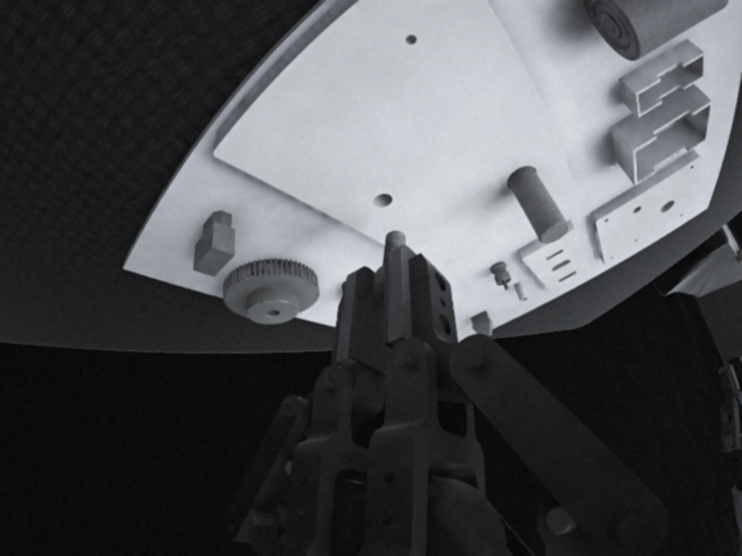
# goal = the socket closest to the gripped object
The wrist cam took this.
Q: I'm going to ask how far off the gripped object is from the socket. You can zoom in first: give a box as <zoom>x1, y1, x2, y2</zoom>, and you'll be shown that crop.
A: <zoom>310, 160, 430, 280</zoom>
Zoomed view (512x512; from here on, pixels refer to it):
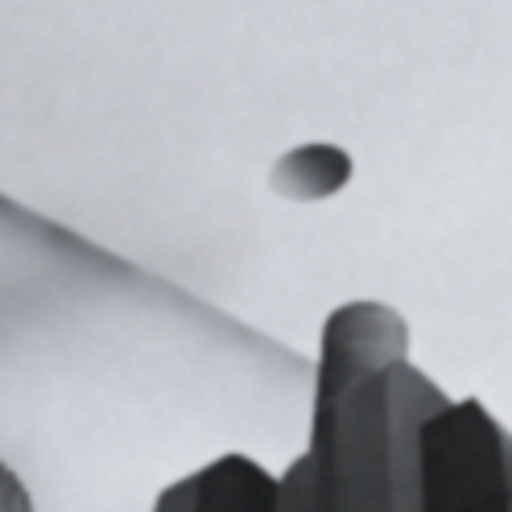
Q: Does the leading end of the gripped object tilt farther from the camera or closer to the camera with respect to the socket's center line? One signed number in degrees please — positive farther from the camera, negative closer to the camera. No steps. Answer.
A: +15
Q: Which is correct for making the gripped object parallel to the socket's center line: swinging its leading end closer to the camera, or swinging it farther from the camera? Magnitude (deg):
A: 15° closer
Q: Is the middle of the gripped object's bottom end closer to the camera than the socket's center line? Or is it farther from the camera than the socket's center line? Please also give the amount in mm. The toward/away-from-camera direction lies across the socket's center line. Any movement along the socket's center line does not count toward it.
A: 5.5 mm closer
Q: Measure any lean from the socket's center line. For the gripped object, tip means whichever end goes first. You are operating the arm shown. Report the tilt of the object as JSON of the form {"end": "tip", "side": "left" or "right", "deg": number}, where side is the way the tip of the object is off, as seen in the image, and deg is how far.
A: {"end": "tip", "side": "right", "deg": 15}
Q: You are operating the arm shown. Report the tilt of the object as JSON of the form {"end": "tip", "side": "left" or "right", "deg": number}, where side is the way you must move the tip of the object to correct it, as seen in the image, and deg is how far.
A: {"end": "tip", "side": "left", "deg": 15}
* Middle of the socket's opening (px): (309, 175)
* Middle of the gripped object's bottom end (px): (366, 331)
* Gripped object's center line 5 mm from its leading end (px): (362, 368)
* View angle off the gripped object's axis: 43°
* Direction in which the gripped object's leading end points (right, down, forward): [0.11, -0.76, 0.64]
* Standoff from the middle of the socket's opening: 25.3 mm
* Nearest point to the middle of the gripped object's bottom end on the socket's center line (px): (367, 365)
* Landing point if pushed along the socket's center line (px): (306, 139)
